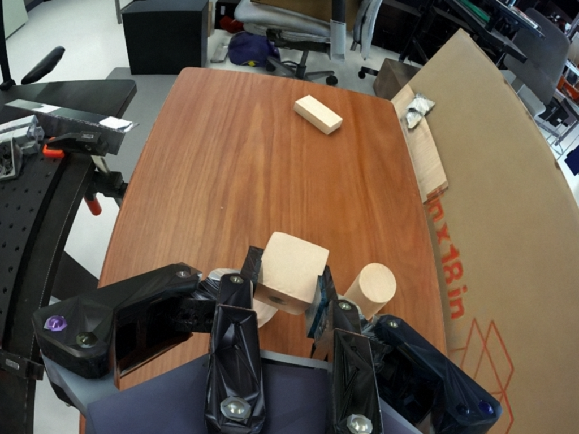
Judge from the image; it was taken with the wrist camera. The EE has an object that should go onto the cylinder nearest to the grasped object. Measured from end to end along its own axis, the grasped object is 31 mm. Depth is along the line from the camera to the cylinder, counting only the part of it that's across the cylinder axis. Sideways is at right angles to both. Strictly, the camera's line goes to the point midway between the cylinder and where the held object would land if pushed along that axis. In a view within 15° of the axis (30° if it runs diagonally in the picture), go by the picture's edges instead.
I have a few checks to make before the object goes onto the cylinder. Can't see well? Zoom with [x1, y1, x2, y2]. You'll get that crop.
[210, 220, 340, 350]
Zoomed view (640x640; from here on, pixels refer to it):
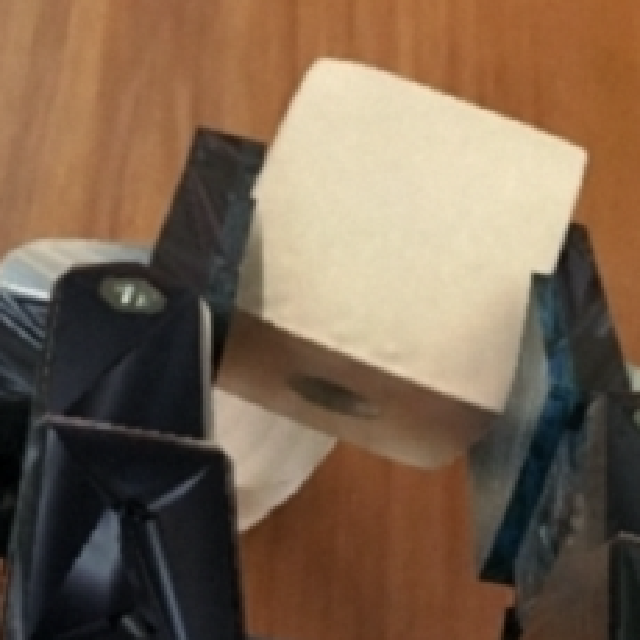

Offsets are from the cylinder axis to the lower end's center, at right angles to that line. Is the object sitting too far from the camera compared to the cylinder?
Yes

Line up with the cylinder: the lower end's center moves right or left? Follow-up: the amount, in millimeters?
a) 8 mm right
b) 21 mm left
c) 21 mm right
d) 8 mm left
d

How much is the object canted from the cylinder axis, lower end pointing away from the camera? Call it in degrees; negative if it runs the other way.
0

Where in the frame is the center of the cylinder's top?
[245, 382]

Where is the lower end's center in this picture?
[355, 312]

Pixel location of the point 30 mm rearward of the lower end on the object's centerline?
[411, 219]

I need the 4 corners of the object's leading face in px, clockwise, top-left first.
[282, 154], [513, 249], [433, 477], [184, 377]

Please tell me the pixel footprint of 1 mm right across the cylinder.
7.6

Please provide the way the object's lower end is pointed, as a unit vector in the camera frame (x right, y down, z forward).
[-0.20, 0.49, 0.85]

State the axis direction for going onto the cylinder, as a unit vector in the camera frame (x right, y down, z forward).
[-0.18, 0.49, 0.85]

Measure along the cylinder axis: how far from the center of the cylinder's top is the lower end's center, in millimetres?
Unclear from nearly end-on: about 21 to 42 mm. A look from the side would help.

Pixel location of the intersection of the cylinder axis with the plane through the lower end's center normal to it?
[273, 310]

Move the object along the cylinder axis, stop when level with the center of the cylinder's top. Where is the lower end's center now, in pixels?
[313, 383]

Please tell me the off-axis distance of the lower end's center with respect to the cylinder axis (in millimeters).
9 mm
